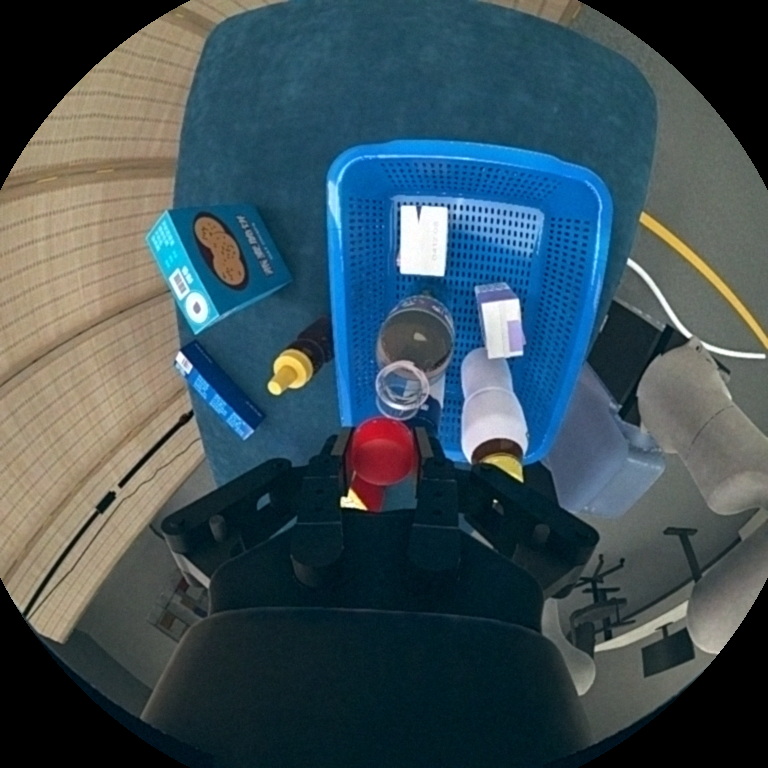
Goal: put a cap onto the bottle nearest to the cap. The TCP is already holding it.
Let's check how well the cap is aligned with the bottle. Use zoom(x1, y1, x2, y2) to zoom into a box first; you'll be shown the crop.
zoom(330, 340, 470, 480)
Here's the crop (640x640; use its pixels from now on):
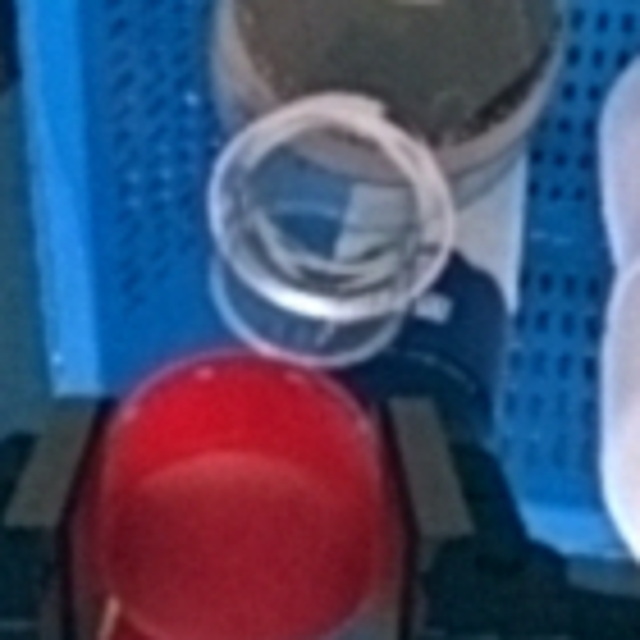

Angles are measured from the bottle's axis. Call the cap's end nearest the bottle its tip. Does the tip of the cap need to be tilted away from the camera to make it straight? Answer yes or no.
no

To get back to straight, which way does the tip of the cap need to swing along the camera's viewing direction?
Toward the camera

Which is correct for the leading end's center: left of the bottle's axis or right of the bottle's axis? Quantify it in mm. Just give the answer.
left, 0.7 mm

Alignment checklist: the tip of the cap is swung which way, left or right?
left

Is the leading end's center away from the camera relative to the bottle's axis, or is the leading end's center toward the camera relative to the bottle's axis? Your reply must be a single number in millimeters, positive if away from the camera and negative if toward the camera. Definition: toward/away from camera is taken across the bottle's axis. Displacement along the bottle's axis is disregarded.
8.1

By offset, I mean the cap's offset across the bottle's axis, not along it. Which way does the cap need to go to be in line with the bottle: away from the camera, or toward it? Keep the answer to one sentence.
It needs to go toward the camera.
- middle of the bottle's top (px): (307, 287)
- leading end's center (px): (242, 471)
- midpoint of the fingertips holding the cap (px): (242, 495)
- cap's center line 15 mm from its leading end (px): (240, 551)
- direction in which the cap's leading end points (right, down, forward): [0.01, -0.37, 0.93]
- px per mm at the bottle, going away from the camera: 6.6
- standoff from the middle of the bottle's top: 26.1 mm
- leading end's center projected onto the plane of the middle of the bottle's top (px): (286, 335)
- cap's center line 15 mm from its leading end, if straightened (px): (210, 566)
